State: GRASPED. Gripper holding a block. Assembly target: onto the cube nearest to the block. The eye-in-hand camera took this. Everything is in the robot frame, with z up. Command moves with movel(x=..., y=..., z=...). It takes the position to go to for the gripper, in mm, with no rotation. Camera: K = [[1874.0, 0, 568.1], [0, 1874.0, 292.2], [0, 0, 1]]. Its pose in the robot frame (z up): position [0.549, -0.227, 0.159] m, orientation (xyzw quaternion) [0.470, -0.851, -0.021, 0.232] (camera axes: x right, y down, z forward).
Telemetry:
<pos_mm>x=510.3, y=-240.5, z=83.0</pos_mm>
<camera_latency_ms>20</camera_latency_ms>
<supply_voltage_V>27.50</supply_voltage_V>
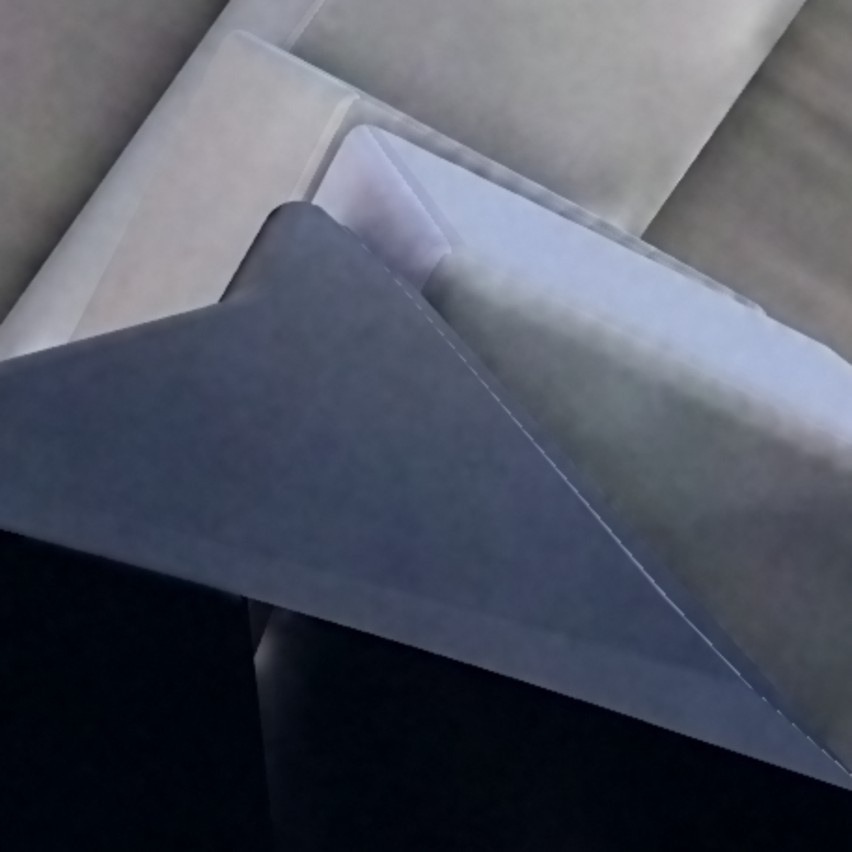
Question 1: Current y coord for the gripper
-240.5 mm
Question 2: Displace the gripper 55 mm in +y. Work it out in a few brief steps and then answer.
Now at x=510.3, y=-240.5, z=83.0
Move by x=0.0, y=55.0, z=0.0
x: 510.3 + 0.0 = 510.3
y: -240.5 + 55.0 = -185.5
z: 83.0 + 0.0 = 83.0
=> movel(x=510.3, y=-185.5, z=83.0)
